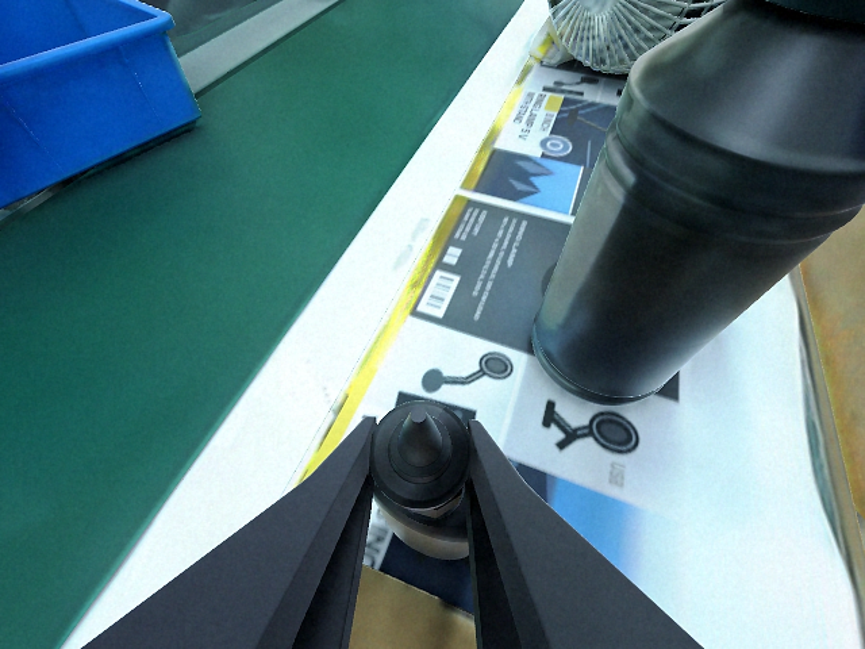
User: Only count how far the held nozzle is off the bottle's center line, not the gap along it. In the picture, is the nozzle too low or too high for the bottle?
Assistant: It's too high in the picture.
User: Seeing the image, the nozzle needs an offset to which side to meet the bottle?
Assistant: The right
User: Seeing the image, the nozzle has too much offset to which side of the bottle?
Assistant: The left
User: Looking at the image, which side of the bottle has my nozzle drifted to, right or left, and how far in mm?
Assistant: Left, 2.9 mm
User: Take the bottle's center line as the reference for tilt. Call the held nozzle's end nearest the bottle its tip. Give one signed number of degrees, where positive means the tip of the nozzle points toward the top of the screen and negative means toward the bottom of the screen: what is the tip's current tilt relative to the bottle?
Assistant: 8
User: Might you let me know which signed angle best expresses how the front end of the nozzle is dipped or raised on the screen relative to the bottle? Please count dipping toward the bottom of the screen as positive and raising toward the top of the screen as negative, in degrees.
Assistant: -8°
